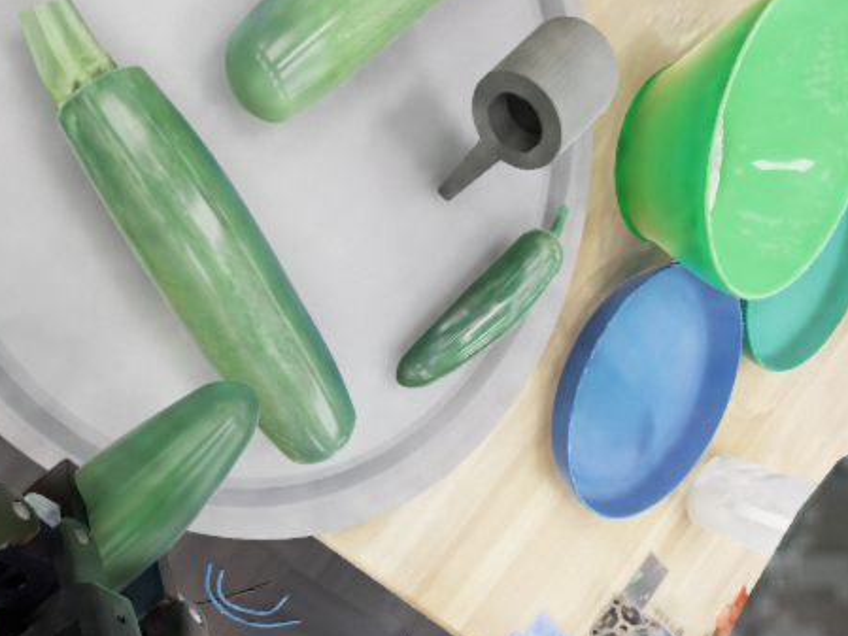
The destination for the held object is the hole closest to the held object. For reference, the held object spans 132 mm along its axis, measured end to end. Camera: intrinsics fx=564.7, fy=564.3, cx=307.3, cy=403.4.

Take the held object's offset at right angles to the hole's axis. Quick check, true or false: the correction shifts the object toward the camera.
False

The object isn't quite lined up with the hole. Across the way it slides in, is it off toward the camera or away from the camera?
toward

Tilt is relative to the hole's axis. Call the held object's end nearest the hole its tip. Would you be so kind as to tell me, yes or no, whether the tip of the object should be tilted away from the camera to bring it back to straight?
Yes

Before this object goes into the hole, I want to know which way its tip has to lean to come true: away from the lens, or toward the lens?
Away from the lens

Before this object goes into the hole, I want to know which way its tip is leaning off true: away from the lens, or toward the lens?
Toward the lens
